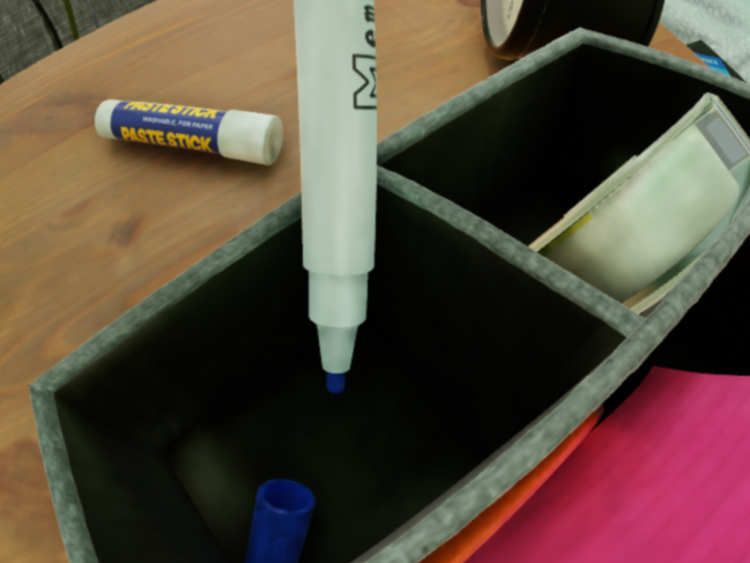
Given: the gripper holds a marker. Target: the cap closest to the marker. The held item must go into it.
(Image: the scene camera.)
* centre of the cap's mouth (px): (286, 495)

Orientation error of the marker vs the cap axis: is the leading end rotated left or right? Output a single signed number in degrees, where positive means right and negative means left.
10

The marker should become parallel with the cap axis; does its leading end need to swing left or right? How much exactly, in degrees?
10 degrees left
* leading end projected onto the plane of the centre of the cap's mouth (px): (306, 505)
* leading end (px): (335, 390)

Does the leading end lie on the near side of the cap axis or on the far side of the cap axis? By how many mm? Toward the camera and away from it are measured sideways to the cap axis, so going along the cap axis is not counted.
2.2 mm to the near side

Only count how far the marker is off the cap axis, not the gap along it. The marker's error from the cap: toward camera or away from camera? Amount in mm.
Toward camera, 2.2 mm.
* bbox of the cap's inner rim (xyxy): [263, 481, 310, 510]

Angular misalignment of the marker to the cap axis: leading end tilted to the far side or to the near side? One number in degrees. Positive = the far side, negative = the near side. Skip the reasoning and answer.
6
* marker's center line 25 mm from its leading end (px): (338, 284)
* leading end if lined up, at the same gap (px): (312, 381)
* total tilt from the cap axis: 11 degrees
